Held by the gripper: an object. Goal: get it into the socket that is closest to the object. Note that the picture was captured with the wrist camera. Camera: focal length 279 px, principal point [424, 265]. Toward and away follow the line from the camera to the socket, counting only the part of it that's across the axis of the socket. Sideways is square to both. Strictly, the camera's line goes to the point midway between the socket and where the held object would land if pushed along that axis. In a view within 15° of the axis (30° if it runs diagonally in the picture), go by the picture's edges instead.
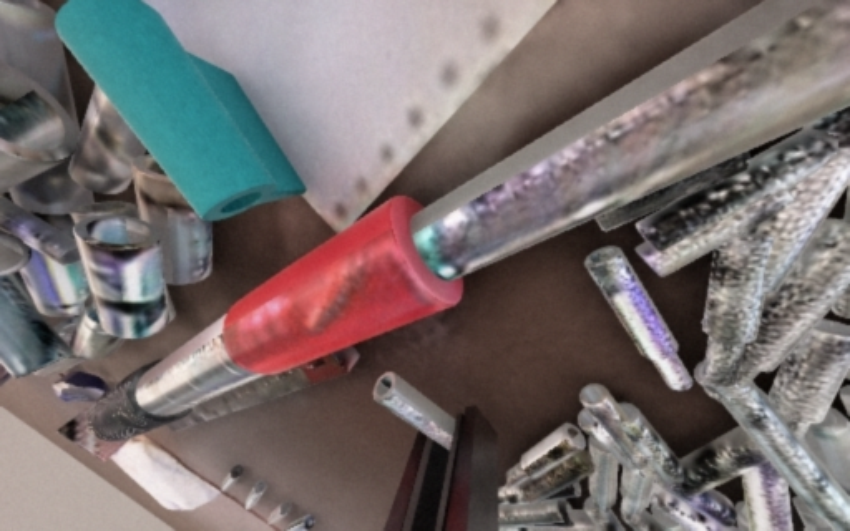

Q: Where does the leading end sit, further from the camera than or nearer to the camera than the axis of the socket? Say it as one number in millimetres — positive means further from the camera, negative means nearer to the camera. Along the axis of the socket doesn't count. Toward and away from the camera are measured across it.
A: -2
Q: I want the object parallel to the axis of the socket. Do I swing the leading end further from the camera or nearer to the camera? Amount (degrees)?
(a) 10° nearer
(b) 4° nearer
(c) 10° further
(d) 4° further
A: c
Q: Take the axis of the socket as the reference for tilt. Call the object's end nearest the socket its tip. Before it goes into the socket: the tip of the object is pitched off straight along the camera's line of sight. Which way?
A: Toward the lens
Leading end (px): [384, 385]
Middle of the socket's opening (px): [242, 202]
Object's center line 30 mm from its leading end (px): [442, 428]
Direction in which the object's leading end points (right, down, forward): [-0.59, -0.67, -0.46]
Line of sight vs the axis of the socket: 77°
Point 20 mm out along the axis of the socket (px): [292, 272]
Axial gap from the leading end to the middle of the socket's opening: 60 mm
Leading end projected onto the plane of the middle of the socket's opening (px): [248, 196]
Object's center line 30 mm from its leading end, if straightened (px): [435, 457]
